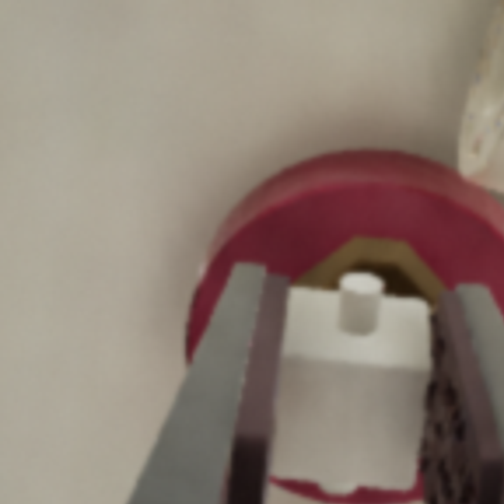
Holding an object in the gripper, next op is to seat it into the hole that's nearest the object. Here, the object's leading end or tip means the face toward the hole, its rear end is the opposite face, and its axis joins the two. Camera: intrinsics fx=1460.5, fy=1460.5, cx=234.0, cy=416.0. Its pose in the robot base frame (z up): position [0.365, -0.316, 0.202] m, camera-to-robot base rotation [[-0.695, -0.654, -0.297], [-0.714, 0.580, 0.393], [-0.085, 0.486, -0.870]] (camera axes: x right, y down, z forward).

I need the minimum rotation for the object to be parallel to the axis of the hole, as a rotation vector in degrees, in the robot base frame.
[2, 2, 0]
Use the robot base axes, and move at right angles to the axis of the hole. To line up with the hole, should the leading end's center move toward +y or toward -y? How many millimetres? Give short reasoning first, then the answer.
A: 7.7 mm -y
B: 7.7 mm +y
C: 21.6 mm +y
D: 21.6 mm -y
Move to the right ≈ 2.0 mm, along [-0.68, -0.73, 0.00]
Move further from the camera ≈ 13.5 mm, along [-0.73, 0.68, 0.00]
y: 2.0 × -0.73 + 13.5 × 0.68 = 7.7 mm
Answer: B
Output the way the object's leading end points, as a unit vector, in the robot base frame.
[0.04, -0.04, -1.00]
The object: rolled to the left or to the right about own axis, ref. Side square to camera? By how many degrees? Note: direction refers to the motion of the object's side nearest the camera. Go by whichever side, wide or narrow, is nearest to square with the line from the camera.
4° right
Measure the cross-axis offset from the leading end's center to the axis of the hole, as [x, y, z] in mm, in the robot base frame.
[-11.3, 7.8, 0.0]
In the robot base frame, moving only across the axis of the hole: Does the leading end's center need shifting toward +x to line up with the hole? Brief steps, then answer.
Move to the right ≈ 2.0 mm, along [-0.68, -0.73, 0.00]
Move further from the camera ≈ 13.5 mm, along [-0.73, 0.68, 0.00]
x: 2.0 × -0.68 + 13.5 × -0.73 = -11.2 mm
Answer: No
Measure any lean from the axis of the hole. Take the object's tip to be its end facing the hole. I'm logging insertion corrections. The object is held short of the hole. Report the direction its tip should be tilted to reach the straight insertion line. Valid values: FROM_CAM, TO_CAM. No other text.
FROM_CAM
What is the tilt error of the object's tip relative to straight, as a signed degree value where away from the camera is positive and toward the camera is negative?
-3°
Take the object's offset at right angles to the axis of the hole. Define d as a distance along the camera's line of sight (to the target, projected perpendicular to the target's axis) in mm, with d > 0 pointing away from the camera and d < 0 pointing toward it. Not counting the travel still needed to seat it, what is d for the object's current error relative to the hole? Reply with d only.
-13.5
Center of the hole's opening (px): (365, 356)
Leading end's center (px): (350, 351)
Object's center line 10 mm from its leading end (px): (348, 393)
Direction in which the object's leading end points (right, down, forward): [0.09, -0.54, 0.84]
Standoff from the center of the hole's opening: 25.5 mm
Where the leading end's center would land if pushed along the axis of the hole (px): (353, 269)
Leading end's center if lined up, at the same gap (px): (364, 446)
